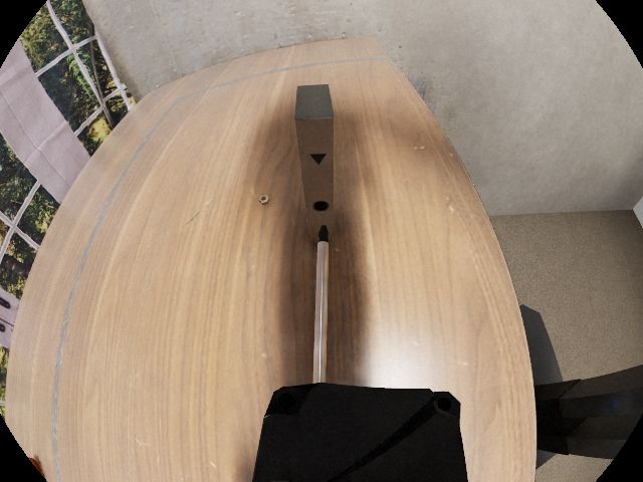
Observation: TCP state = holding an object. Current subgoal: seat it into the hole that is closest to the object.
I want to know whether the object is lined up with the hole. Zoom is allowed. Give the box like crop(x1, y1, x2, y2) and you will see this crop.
crop(260, 160, 370, 270)
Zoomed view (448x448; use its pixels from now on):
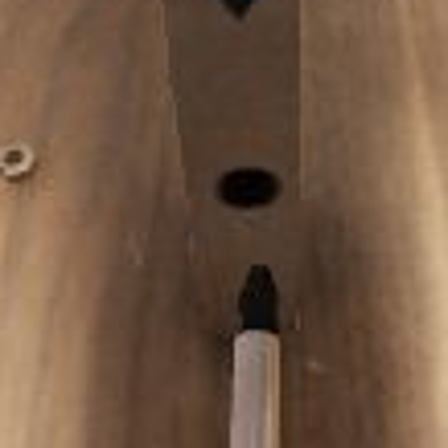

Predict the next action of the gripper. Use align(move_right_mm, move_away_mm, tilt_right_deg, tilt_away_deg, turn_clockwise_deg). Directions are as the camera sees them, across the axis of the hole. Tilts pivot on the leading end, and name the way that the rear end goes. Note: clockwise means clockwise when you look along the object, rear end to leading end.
align(-1.0, 6.1, 4, -8, 0)

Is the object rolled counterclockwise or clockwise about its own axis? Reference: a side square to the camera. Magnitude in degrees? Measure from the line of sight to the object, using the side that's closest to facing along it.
Unclear from this view: probably between 32° clockwise and 6° counterclockwise. I'd look again from closer, or from another side.

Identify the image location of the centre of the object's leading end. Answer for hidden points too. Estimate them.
x=259, y=268

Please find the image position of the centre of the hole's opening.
x=248, y=188

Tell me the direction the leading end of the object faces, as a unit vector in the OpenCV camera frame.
[0.03, -0.91, 0.41]

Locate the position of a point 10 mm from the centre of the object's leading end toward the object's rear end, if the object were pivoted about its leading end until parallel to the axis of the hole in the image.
x=263, y=328

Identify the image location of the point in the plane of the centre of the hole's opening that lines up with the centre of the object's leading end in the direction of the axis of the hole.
x=252, y=162

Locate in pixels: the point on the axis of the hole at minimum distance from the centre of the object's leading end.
x=253, y=293
